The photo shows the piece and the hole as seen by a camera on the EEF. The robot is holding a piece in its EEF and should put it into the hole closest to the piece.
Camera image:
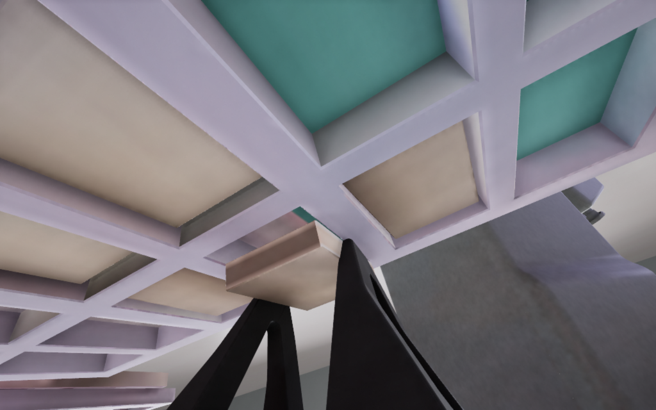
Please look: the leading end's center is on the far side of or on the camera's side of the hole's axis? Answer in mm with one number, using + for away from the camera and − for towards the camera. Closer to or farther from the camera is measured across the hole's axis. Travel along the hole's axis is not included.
2.1
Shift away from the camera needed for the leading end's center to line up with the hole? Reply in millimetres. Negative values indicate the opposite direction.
-2.1
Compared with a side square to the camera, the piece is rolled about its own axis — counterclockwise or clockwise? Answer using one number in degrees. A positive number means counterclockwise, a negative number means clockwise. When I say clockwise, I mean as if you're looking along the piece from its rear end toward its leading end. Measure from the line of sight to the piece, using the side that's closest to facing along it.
27
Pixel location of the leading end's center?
x=308, y=263
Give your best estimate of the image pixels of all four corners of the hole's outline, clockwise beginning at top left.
x=203, y=257, x=300, y=206, x=368, y=259, x=296, y=290
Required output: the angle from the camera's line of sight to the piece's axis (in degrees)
66°
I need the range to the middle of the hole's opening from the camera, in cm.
11.4 cm
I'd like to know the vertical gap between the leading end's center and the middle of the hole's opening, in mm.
1.6 mm
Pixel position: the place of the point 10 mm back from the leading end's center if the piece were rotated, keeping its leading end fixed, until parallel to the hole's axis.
x=312, y=286
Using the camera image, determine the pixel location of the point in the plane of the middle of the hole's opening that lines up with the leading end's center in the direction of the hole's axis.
x=307, y=259
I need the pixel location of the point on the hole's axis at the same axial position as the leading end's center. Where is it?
x=298, y=262
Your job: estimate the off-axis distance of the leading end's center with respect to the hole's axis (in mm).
4.2 mm
